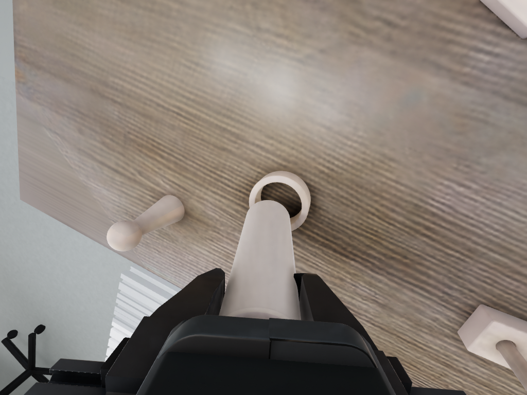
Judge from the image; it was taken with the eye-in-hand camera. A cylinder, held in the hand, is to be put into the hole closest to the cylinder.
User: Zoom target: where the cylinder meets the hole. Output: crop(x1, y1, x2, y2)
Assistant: crop(120, 120, 370, 370)
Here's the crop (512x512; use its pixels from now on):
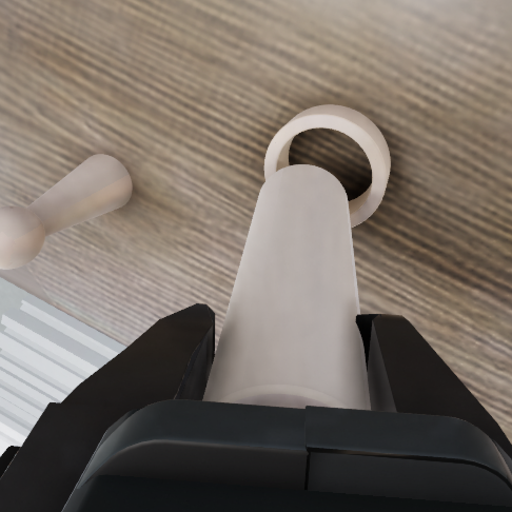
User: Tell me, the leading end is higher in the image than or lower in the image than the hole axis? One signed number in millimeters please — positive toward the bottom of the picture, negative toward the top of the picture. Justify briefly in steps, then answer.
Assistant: Leading end at (302,205), hole at (323,175)
Gap along the axis ≈ 5.3 mm
Pushed straight in, it lands at (306,199)
Its miss has a component of 25.5 px toward the bottom of the picture
Scale that way ≈ 2.83 px/mm
Offset = 25.5 / 2.83 = 9.0 mm
Answer: 9.0
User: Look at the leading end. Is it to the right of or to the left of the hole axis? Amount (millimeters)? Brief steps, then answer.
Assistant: Leading end at (302,205), hole at (323,175)
Gap along the axis ≈ 5.3 mm
Pushed straight in, it lands at (306,199)
Its miss has a component of 16.0 px to the left
Scale that way ≈ 2.98 px/mm
Offset = 16.0 / 2.98 = 5.4 mm
Answer: Left, 5.4 mm
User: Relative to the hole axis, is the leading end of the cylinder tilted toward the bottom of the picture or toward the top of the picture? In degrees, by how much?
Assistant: Up, 3°
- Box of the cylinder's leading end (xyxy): [258, 163, 348, 244]
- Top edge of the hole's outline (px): (324,127)
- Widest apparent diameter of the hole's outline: 98 px
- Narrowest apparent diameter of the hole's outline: 89 px
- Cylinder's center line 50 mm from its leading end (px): (294,303)
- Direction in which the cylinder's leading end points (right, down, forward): [0.05, -0.36, 0.93]
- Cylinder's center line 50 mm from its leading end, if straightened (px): (249,290)
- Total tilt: 13°
